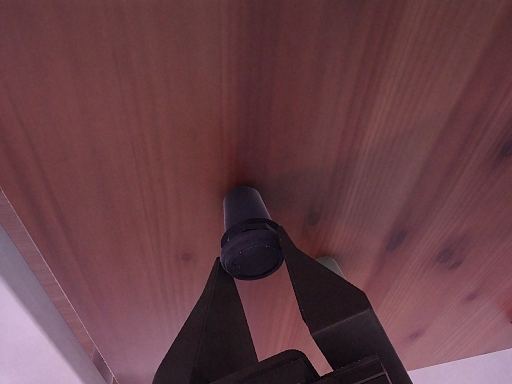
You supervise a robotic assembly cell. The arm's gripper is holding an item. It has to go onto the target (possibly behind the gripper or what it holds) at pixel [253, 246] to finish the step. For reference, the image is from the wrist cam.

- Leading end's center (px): (253, 252)
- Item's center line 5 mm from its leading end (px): (255, 259)
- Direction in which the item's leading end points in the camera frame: [-0.20, -0.63, 0.75]
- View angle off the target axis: 51.6°
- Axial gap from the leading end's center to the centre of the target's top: 5.7 mm
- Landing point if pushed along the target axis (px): (251, 244)
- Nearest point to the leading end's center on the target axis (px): (255, 254)

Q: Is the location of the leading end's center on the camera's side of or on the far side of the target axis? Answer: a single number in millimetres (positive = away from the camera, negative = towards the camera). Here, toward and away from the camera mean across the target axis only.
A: -2.1

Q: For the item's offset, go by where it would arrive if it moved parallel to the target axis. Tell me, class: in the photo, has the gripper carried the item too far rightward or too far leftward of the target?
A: It has carried it too far leftward.

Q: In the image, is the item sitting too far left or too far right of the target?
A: Left
